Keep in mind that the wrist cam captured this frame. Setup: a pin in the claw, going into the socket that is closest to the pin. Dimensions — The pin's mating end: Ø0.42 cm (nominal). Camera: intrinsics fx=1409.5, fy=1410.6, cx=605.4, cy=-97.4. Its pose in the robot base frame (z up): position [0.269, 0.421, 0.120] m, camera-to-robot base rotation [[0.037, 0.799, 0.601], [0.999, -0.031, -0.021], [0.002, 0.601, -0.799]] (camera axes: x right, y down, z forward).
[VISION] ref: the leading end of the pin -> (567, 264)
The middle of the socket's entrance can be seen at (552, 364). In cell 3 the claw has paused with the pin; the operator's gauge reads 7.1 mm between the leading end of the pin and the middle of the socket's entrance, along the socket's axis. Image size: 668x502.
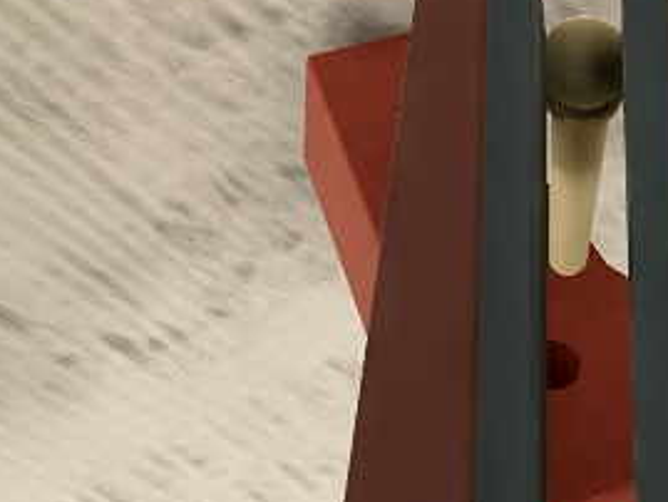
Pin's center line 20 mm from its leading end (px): (579, 119)
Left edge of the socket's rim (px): (524, 358)
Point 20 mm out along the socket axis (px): (583, 219)
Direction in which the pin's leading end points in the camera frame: [-0.07, 0.76, 0.65]
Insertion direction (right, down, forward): [-0.15, 0.79, 0.59]
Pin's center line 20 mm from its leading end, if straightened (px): (599, 109)
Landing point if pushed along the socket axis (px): (556, 313)
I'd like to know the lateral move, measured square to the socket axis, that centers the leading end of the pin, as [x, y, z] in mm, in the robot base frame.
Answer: [0.0, -0.2, 5.6]
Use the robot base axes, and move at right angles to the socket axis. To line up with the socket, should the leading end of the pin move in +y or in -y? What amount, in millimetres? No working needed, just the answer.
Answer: 0.2 mm -y
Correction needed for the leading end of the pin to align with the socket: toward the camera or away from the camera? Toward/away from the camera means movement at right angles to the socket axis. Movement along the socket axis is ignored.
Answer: Toward
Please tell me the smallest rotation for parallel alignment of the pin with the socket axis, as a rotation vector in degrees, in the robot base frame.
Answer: [-1, -4, -5]
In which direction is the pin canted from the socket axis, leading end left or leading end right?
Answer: Right
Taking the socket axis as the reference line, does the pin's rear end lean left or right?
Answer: Left
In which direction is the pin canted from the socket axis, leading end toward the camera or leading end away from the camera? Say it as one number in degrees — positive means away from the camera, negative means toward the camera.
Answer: +4
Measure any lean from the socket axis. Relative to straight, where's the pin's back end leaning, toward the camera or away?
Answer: It's leaning toward the camera.
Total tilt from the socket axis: 6 deg
